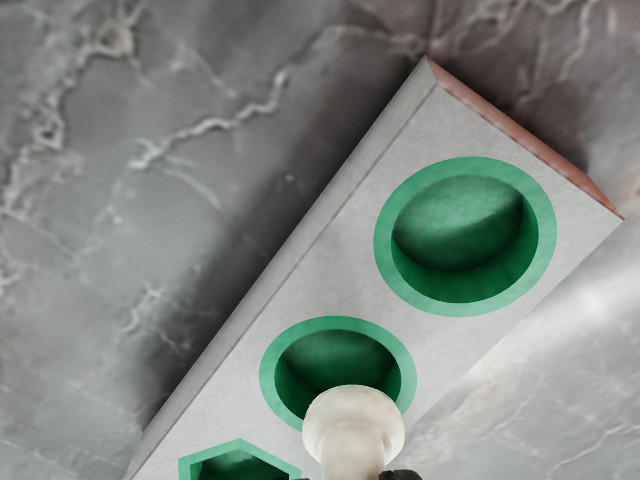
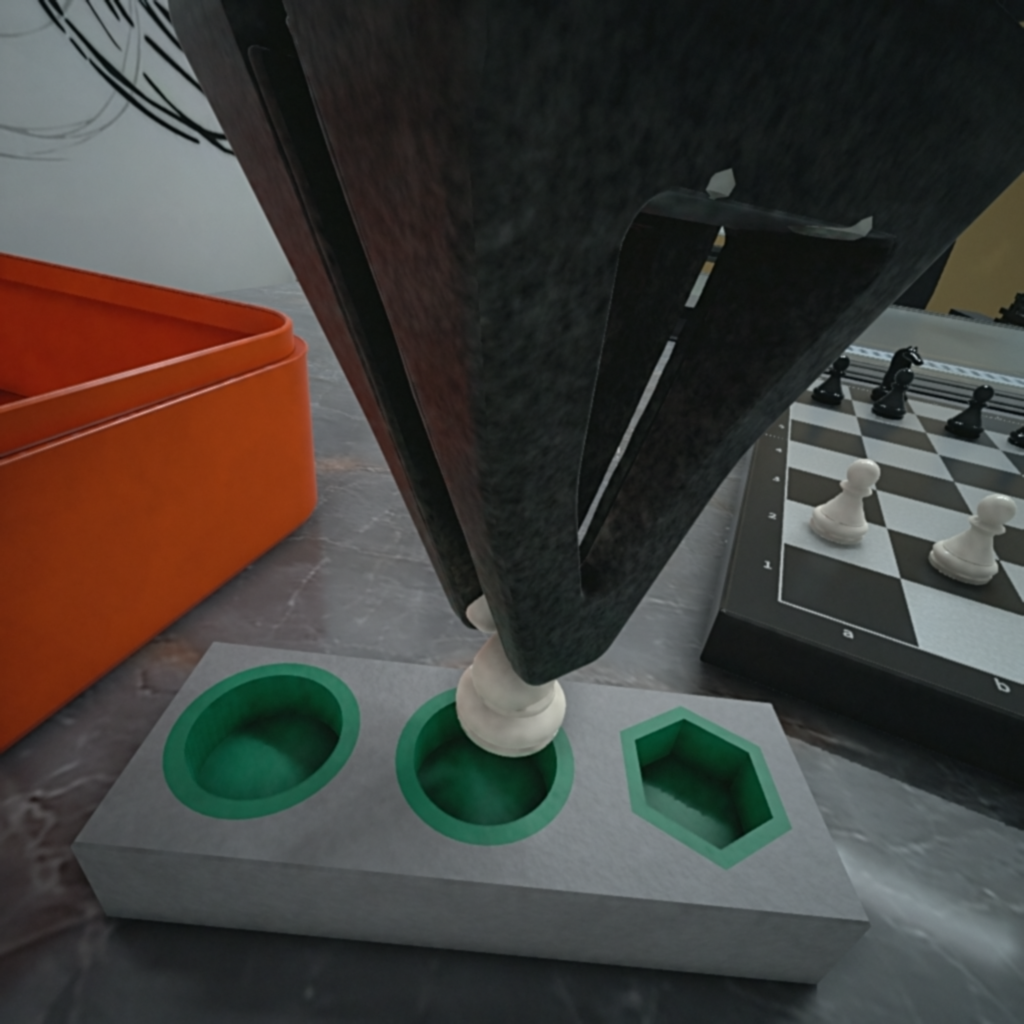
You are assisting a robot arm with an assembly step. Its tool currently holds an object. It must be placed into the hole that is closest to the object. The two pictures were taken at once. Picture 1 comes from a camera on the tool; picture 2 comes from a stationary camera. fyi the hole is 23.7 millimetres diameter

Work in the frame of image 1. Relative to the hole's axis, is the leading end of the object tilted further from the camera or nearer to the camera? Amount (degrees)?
nearer, 4°

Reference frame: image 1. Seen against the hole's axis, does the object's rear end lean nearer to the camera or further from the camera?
further

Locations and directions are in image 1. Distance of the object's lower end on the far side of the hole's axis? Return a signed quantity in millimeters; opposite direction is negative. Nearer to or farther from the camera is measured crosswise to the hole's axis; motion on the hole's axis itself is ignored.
5.6

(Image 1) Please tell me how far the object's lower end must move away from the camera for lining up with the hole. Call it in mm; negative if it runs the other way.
-5.6
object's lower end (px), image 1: (353, 416)
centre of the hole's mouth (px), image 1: (337, 381)
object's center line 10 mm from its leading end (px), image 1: (353, 461)
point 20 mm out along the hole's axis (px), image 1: (333, 464)
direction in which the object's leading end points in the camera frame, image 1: [0.04, -0.52, 0.85]
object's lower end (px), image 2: (507, 714)
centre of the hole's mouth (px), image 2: (486, 754)
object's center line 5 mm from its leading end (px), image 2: (512, 694)
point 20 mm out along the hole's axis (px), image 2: (498, 668)
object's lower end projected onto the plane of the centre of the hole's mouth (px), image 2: (505, 726)
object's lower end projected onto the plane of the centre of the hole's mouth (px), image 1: (353, 405)

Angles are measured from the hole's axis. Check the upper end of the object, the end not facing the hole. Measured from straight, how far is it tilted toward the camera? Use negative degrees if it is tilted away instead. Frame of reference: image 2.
-3°

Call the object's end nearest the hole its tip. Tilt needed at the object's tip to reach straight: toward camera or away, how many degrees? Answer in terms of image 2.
Away, 3°
